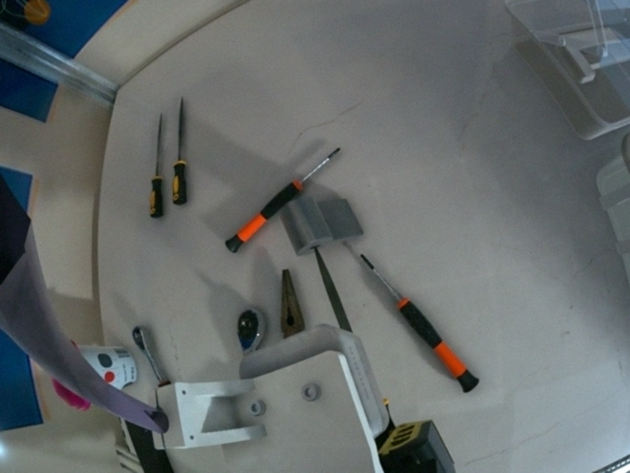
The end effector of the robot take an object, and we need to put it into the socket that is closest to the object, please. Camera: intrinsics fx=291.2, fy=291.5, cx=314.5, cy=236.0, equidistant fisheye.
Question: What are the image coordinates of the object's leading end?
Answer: (315,248)

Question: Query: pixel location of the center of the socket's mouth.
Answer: (315,247)

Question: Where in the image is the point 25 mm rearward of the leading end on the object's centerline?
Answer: (327,279)

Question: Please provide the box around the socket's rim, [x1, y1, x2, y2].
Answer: [308, 244, 321, 249]

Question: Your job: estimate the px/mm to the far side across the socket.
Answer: 0.3

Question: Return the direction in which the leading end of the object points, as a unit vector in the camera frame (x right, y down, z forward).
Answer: [-0.32, -0.84, 0.43]

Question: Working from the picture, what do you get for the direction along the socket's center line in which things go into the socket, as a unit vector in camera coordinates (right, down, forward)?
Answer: [-0.41, -0.87, 0.28]

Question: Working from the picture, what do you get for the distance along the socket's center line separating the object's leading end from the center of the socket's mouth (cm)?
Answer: 0.23

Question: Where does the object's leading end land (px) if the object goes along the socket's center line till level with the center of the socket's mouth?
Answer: (314,245)

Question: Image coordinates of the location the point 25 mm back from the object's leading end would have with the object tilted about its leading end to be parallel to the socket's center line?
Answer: (329,279)

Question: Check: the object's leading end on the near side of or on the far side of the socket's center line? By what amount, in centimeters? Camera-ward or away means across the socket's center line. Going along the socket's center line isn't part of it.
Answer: Hard to tell from this view: somewhere between 1.10 cm to the near side and 0.20 cm to the far side. I'd look again from closer, or from another side.

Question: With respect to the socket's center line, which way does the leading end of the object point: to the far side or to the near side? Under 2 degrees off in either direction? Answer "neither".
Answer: far side

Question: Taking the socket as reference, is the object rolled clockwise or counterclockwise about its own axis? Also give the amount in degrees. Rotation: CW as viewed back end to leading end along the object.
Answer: Hard to tell from this view: probably between 26 degrees clockwise and 27 degrees counterclockwise. I'd look again from closer, or from another side.

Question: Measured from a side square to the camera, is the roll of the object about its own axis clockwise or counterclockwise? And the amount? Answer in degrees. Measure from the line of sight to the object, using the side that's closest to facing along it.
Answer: Unclear from this view: somewhere between 68 degrees clockwise and 14 degrees clockwise. A closer look or another angle would help.

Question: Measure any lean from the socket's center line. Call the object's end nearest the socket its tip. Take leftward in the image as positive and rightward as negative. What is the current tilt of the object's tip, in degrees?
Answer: -4°

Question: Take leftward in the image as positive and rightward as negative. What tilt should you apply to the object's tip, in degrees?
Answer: 4°
